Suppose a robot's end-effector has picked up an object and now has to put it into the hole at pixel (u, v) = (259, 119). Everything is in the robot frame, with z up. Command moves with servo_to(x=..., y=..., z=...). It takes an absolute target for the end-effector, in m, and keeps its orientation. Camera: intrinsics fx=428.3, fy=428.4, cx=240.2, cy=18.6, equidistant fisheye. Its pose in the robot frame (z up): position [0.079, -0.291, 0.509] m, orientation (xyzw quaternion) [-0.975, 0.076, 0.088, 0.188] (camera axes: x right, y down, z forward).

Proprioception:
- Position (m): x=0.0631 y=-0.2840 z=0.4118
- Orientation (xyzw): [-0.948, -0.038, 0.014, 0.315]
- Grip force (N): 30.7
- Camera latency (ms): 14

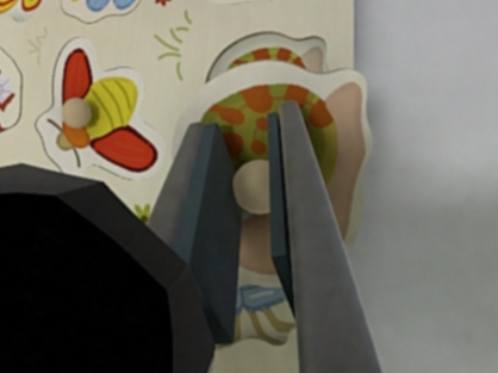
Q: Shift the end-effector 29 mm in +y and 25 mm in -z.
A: servo_to(x=0.0631, y=-0.2550, z=0.3868)
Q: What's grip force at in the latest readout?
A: 30.7 N
